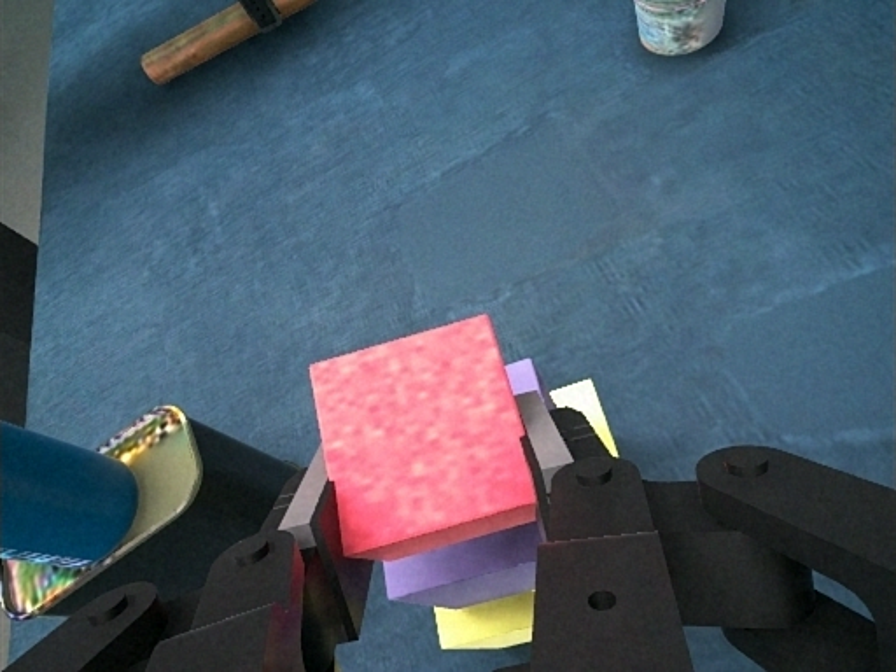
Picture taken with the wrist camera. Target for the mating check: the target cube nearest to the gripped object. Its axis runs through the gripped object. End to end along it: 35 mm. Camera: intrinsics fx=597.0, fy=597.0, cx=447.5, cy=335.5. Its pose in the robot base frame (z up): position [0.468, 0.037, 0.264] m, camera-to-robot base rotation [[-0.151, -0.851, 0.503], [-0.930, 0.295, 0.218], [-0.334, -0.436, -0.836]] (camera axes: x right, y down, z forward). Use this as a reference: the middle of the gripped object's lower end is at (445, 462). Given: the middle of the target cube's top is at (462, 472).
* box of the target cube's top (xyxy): [362, 355, 588, 601]
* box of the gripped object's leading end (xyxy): [357, 371, 543, 562]
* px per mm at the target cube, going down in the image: 3.9
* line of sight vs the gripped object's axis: 13°
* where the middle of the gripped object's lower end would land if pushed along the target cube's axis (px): (467, 479)

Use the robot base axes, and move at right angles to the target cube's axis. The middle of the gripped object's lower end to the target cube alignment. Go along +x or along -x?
+x

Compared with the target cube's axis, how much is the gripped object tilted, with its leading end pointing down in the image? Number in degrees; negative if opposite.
-6

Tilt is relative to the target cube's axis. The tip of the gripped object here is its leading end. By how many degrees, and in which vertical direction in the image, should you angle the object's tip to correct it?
6° down

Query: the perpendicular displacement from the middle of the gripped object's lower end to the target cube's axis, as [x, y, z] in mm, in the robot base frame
[2.1, 1.0, 0.0]

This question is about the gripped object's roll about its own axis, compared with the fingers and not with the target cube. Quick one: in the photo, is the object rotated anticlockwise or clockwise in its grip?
It's rotated anticlockwise in its grip.

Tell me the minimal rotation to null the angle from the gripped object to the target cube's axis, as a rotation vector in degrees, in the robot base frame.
[-11, 7, 0]

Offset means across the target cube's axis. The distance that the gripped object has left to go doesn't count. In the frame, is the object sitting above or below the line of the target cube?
Below

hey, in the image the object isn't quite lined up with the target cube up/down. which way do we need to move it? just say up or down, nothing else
up

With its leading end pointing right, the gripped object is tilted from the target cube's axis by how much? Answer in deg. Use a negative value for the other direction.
-12

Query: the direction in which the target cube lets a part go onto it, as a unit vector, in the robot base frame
[0.00, 0.00, -1.00]
